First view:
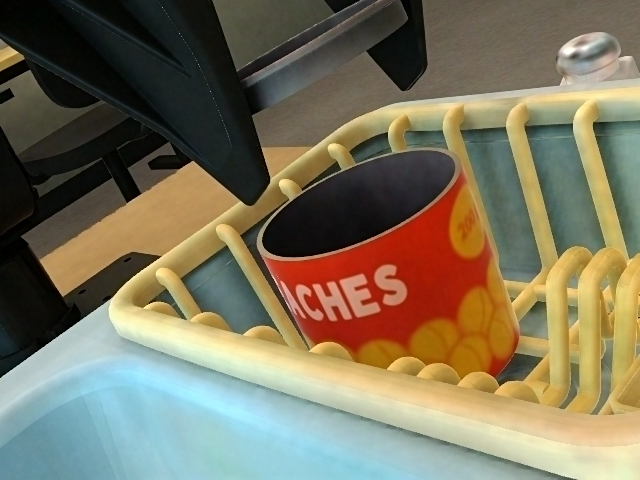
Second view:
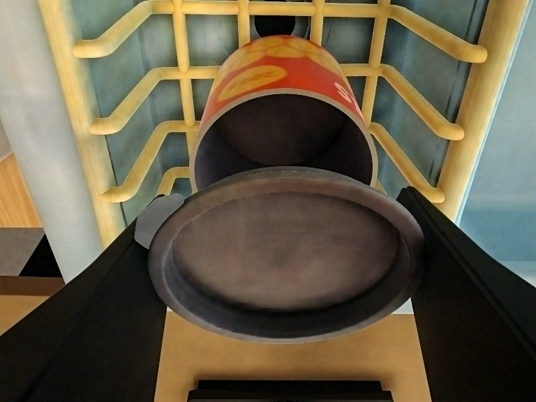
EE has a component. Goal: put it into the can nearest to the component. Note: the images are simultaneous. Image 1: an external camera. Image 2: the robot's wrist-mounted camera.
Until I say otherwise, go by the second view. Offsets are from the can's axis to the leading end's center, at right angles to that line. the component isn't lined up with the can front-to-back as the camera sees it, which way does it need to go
back, away from the camera
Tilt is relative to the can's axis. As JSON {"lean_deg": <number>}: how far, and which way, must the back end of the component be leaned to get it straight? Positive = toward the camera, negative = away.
{"lean_deg": 8.5}
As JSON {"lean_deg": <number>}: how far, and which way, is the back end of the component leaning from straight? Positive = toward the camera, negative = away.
{"lean_deg": -8.5}
